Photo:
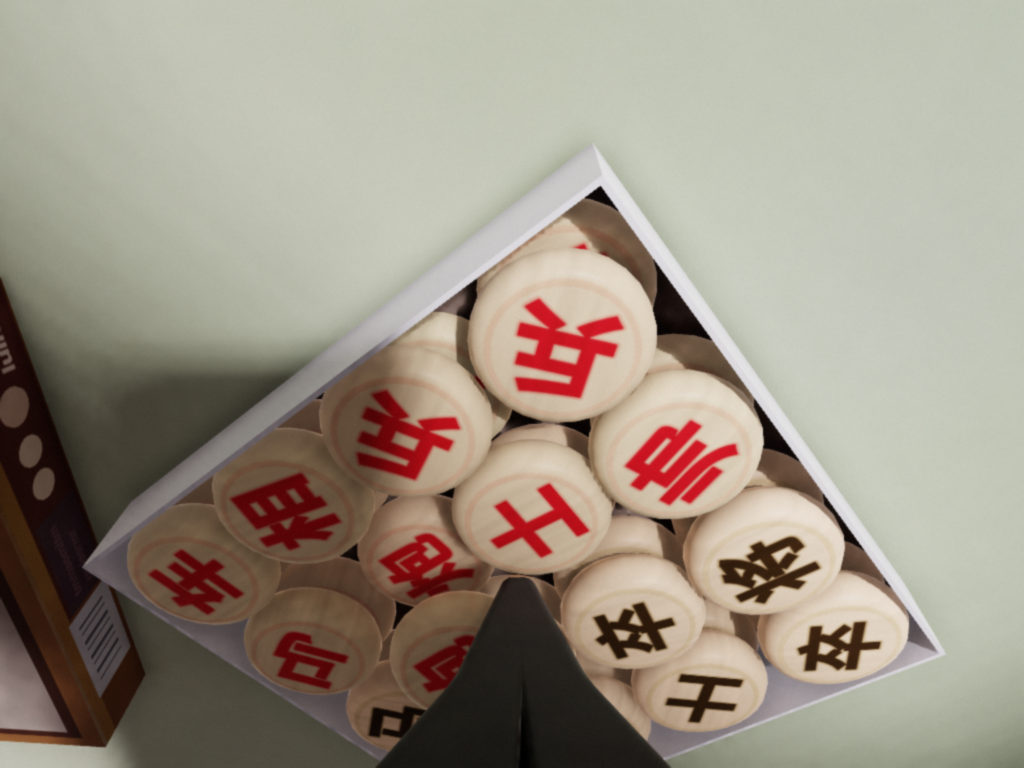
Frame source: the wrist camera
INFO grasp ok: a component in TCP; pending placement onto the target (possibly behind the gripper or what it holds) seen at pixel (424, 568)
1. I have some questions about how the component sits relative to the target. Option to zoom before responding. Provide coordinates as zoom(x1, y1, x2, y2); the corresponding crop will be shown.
zoom(230, 378, 620, 768)
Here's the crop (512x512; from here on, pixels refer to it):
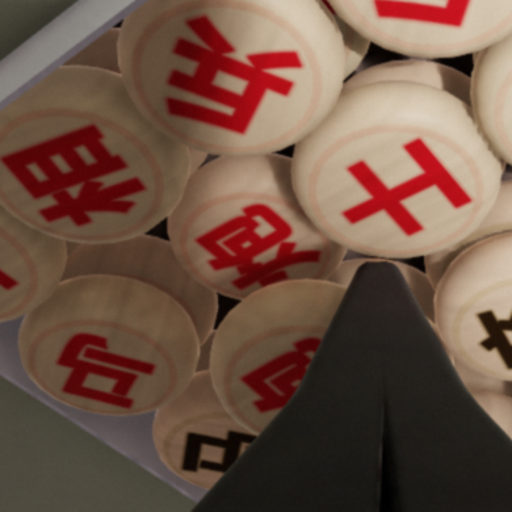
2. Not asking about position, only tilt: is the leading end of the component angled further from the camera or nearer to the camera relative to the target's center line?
Further
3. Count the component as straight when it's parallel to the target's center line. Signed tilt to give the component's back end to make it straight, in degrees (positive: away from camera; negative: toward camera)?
+7°
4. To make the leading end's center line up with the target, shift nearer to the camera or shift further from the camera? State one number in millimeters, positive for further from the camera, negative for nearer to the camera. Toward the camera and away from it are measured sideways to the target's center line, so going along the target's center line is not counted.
-8
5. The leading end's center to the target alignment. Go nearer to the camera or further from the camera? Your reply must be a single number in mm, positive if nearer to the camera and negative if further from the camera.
8
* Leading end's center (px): [310, 342]
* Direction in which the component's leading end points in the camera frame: [0.02, -0.42, 0.91]
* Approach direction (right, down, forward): [0.03, -0.53, 0.85]
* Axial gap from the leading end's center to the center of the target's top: 9 mm
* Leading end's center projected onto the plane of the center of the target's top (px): [315, 293]
